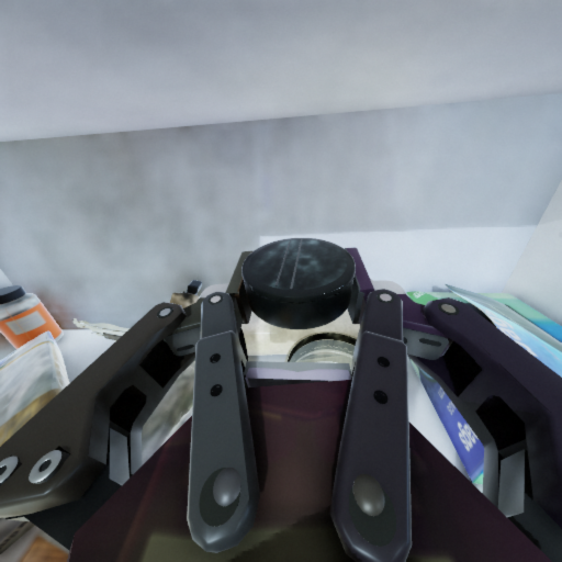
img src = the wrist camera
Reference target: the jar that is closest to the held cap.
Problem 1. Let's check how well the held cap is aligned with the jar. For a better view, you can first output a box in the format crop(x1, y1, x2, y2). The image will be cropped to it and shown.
crop(210, 210, 470, 470)
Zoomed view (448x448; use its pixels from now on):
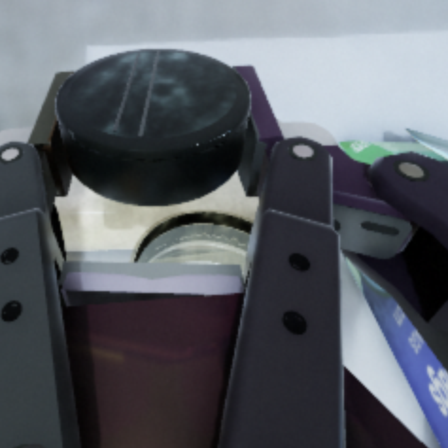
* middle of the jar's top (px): x=216, y=270
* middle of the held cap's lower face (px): x=152, y=140
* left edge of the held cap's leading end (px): x=69, y=137
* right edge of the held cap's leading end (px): x=242, y=143
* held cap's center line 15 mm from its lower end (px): x=151, y=100
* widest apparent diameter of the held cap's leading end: 177 px
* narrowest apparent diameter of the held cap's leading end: 113 px
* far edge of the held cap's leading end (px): x=158, y=94
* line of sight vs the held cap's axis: 50.9°
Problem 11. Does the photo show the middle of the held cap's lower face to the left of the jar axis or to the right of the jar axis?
left
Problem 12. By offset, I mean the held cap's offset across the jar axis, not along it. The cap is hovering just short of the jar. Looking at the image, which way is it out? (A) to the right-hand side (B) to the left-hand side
B
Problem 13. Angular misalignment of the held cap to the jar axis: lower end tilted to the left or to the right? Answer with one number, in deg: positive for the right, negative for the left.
-0.2
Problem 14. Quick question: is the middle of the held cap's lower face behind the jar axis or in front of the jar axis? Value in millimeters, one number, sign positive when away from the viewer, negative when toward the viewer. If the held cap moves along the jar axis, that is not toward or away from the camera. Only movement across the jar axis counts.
26
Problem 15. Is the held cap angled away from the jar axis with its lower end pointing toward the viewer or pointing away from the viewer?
away
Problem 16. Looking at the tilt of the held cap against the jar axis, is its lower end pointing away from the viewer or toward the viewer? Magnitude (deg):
away, 7.7°
